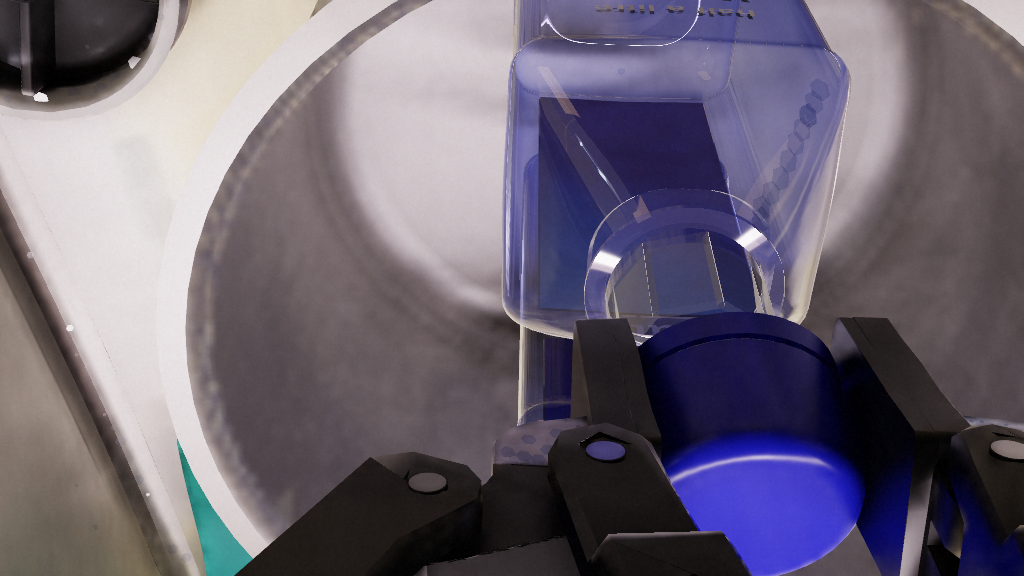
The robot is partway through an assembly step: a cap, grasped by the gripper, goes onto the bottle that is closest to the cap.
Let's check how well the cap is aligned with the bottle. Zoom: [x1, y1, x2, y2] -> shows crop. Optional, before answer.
[490, 200, 850, 560]
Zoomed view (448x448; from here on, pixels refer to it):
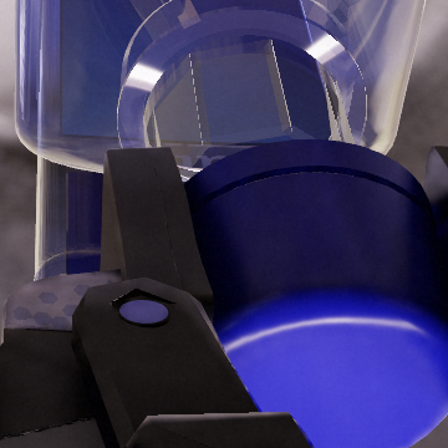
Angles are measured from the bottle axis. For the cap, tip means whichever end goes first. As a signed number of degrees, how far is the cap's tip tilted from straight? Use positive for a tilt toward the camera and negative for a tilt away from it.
+10°
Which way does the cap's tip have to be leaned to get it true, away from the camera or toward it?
Away
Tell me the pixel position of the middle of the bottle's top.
(259, 217)
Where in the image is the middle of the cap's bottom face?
(291, 239)
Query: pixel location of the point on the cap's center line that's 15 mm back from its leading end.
(310, 343)
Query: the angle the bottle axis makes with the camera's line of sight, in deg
37
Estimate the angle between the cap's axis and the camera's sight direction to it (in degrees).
49
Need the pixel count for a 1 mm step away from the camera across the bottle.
6.9
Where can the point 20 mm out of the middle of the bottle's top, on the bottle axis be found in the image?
(280, 330)
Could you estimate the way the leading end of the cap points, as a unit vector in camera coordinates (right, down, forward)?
[-0.01, -0.68, 0.73]
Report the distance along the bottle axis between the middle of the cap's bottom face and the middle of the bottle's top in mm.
5 mm
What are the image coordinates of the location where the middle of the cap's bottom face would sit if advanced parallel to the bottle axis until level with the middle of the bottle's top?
(286, 211)
